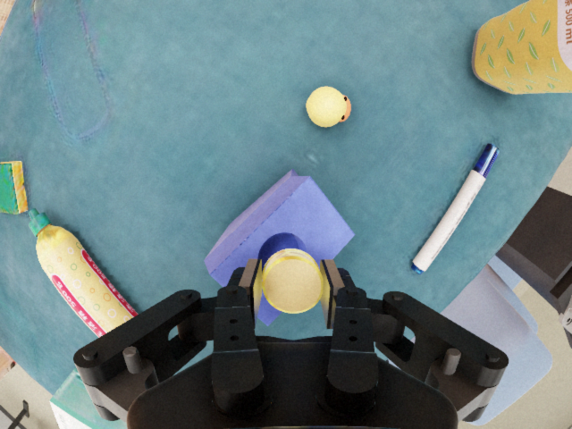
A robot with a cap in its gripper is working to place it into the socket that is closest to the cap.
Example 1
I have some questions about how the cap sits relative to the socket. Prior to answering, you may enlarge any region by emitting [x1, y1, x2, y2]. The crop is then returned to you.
[220, 200, 360, 340]
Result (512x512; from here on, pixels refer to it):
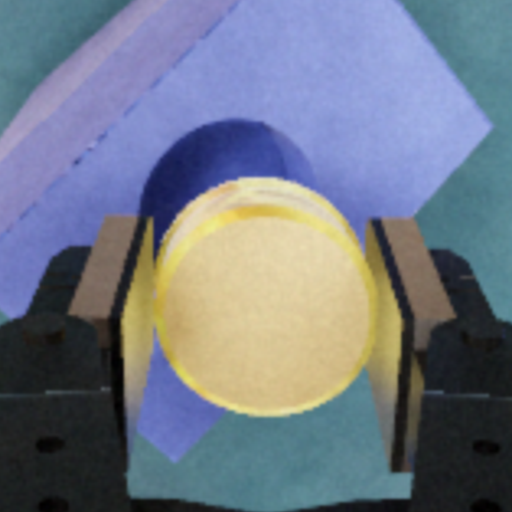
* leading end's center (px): (260, 279)
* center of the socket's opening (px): (231, 213)
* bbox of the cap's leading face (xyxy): [155, 177, 364, 377]
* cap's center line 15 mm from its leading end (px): (262, 302)
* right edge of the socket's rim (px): (319, 204)
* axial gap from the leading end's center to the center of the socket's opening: 24.7 mm
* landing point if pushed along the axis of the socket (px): (207, 238)
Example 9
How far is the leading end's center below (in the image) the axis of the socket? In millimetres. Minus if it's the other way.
4.1
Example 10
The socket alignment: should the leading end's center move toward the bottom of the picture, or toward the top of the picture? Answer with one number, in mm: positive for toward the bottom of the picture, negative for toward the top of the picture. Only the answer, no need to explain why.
-4.1
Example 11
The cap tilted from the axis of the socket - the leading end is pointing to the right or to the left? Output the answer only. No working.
right
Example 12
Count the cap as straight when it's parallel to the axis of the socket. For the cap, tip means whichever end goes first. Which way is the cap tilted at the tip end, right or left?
Right
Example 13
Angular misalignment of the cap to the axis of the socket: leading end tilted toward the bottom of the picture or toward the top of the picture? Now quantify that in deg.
down, 6 degrees
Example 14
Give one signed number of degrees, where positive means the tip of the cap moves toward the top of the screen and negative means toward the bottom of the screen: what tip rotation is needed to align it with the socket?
6
